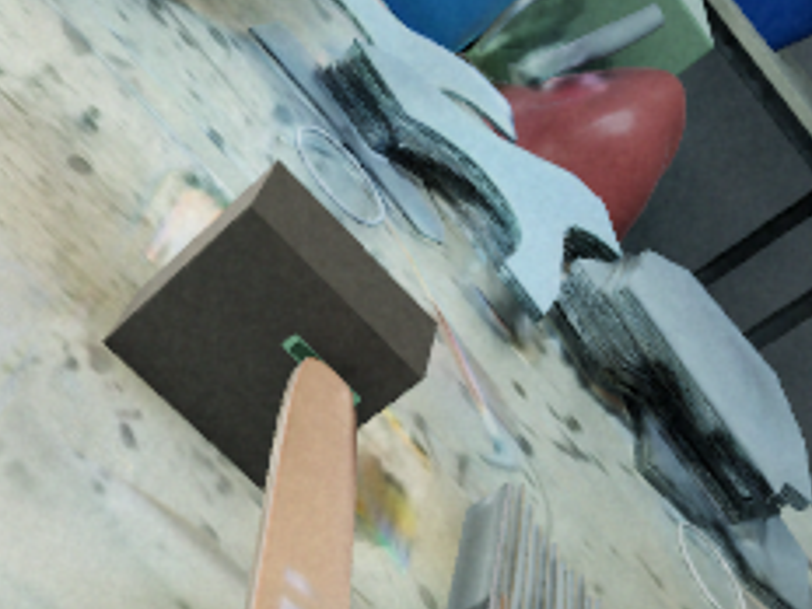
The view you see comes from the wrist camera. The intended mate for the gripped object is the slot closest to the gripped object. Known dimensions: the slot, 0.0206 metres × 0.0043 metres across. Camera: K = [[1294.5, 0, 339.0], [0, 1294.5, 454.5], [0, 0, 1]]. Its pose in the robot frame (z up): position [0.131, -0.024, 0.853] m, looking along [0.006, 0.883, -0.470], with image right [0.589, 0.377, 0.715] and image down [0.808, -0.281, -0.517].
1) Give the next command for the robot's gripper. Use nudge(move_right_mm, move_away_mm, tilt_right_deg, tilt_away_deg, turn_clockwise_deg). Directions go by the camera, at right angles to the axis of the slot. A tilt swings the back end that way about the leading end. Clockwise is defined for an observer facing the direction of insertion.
nudge(-1.0, 4.2, -6, 6, 5)
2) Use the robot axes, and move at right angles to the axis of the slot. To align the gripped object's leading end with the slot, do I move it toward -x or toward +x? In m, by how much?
+x, 0.001 m
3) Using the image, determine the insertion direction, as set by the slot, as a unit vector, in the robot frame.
[-0.32, 0.95, 0.00]
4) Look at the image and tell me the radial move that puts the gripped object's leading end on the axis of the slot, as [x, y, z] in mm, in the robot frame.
[1.0, 0.3, -4.2]
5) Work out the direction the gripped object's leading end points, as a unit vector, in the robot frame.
[-0.36, 0.92, -0.14]
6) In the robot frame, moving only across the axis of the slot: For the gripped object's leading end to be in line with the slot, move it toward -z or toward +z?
-z
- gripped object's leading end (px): (326, 372)
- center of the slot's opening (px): (322, 372)
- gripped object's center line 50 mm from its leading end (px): (316, 469)
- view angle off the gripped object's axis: 25°
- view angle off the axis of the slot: 30°
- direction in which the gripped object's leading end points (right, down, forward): [0.04, -0.47, 0.88]
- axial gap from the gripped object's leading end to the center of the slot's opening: 0.007 m
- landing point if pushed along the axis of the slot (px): (330, 360)
